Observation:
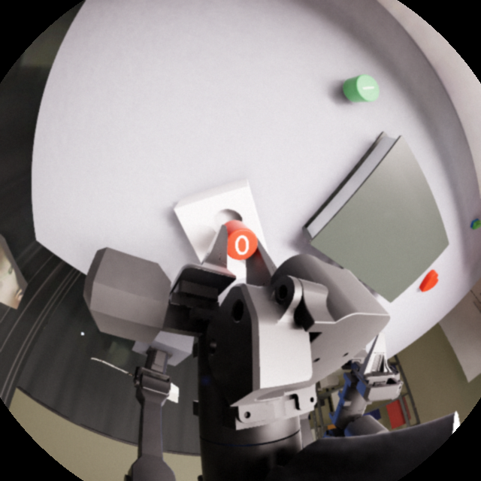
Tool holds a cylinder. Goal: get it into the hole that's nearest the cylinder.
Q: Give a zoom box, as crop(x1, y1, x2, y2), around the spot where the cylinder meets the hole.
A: crop(190, 190, 290, 290)
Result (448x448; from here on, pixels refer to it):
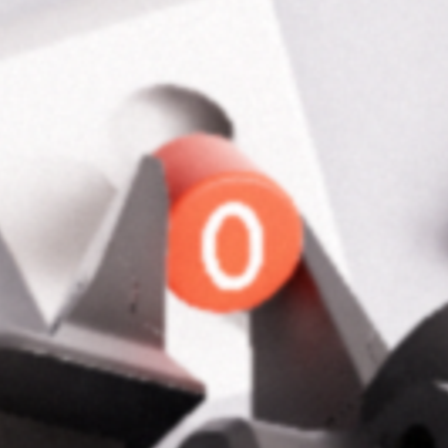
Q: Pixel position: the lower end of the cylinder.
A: (192, 196)
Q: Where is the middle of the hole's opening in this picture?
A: (167, 148)
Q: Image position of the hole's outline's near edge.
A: (172, 84)
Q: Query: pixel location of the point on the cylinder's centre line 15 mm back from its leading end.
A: (212, 221)
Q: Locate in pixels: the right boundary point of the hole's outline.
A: (238, 154)
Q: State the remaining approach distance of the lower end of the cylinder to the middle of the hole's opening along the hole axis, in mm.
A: 14 mm
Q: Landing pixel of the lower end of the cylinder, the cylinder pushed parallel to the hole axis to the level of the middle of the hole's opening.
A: (194, 164)
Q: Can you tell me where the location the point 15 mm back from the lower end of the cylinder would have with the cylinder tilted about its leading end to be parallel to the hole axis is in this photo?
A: (190, 236)
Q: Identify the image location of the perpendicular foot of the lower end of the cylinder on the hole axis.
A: (163, 180)
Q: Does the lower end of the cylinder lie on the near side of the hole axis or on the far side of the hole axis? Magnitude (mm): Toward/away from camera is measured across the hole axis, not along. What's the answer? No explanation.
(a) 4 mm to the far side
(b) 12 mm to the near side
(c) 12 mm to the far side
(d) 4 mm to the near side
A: a
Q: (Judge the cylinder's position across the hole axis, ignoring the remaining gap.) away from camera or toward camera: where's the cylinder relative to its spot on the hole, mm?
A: away from camera, 4 mm
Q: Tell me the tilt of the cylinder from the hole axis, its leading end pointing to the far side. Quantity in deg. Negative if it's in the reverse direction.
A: 13
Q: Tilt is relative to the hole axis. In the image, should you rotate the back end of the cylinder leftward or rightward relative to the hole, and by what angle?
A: Leftward, 16°
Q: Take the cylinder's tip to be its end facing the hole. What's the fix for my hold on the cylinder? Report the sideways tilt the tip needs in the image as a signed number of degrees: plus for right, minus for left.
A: 16°
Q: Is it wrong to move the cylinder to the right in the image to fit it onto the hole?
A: Yes
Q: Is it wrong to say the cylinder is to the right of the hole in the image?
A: No
